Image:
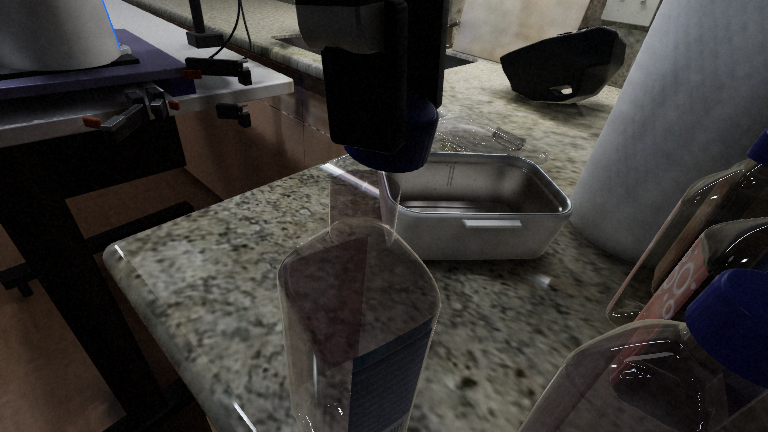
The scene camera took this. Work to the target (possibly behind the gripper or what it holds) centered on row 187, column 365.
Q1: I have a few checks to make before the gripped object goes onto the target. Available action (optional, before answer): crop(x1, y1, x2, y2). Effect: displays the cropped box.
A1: crop(310, 110, 480, 280)
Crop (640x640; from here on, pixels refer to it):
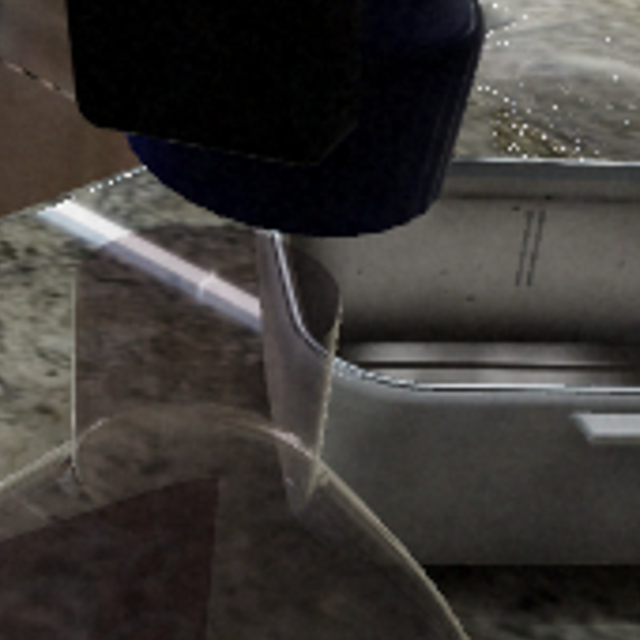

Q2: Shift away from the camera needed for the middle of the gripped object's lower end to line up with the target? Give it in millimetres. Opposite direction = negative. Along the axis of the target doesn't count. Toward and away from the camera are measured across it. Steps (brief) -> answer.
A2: Leading end at [286, 140], target at [209, 289]
Gap along the axis ≈ 12.6 mm
Pushed straight on, it lands at [274, 256]
Its miss has a component of 39.4 px away from the camera
Scale that way ≈ 5.25 px/mm
Offset = 39.4 / 5.25 = 7.5 mm
Answer: -7.5

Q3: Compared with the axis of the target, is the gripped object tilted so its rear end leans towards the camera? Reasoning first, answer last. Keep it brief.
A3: If it were straight, the gripped object would be seen about 65° from end-on
It's seen about 60° from end-on
Its rear end leans 65 - 60 = 5° towards the camera, so its leading end points away from the camera
Answer: Yes

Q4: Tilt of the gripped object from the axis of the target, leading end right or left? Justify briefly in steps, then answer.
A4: Leading end at [286, 140]
10 mm back along its center line: [307, 44]
If it were straight, that would be at [297, 39]
The difference has a component of 10.5 px right
At about 11.1 px/mm, that's 10.5 / 11.1 = 0.9 mm
Its rear end leans asin(0.9 / 10) = 5° that way, so its leading end points left
Answer: Left

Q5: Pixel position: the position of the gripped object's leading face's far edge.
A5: [292, 62]

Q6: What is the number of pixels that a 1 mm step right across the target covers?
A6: 10.5

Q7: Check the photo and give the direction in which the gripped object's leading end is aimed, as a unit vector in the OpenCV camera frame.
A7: [-0.18, 0.73, 0.65]

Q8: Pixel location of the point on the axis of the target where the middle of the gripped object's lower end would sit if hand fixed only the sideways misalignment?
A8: [218, 170]
